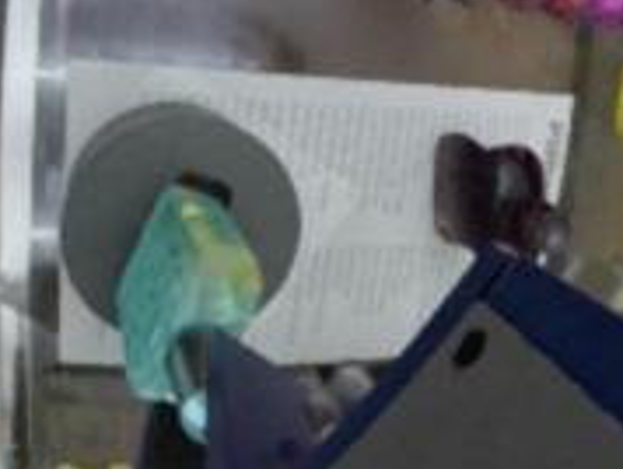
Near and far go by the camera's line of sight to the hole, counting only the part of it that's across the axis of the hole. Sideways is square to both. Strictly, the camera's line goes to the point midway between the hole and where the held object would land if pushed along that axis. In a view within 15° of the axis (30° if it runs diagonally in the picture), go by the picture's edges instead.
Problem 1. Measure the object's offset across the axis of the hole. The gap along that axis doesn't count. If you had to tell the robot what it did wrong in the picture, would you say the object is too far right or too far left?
I'd say it's too far left.
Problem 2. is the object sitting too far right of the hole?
no
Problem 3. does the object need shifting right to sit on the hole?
yes
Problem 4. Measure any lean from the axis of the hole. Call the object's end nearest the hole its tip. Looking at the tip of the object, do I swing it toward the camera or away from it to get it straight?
Away
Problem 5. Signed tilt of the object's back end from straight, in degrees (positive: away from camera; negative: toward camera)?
+4°
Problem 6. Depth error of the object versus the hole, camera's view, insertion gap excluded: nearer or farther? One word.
nearer
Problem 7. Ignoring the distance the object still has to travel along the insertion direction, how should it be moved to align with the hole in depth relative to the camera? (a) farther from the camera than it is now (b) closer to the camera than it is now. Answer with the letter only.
a
